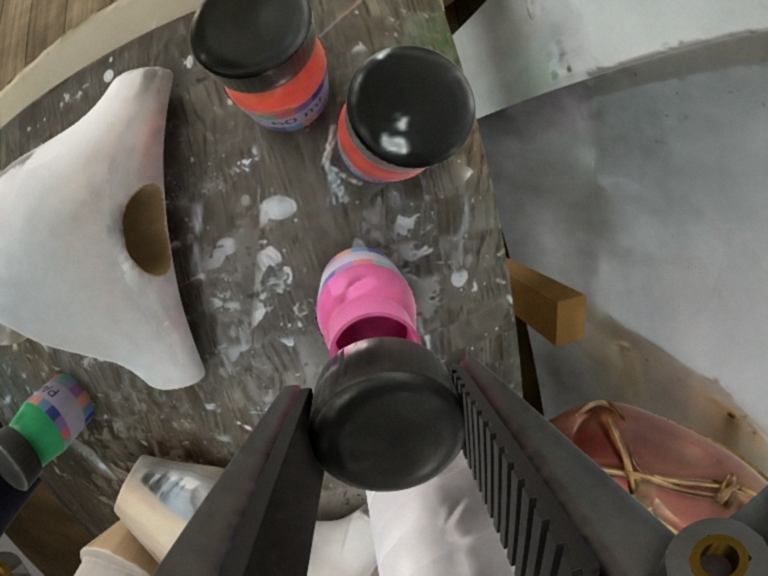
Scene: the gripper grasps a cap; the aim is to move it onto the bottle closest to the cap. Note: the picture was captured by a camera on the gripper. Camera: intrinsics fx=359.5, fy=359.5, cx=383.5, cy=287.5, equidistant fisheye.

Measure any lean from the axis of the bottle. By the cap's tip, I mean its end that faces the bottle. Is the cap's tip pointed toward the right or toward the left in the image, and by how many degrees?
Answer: Toward the right, 3°
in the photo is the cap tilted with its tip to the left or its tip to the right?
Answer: right
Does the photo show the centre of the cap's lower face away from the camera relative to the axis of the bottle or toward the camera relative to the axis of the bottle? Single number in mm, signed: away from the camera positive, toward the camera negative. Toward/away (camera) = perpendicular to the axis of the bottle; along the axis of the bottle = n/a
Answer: 3.0
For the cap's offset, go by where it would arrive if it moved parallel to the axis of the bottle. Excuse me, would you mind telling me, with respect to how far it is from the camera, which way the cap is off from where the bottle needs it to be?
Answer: Too far from the camera
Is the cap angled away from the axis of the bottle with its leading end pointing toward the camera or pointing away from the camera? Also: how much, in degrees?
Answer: 0°
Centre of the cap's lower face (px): [383, 398]
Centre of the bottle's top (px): [376, 356]
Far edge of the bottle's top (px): [384, 394]
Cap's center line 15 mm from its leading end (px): [388, 435]
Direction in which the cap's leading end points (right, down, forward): [-0.07, -0.28, 0.96]
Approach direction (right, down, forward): [-0.12, -0.27, 0.96]
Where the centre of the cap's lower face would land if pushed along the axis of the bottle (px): [376, 365]
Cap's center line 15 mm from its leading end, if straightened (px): [391, 435]
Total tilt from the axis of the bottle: 3°
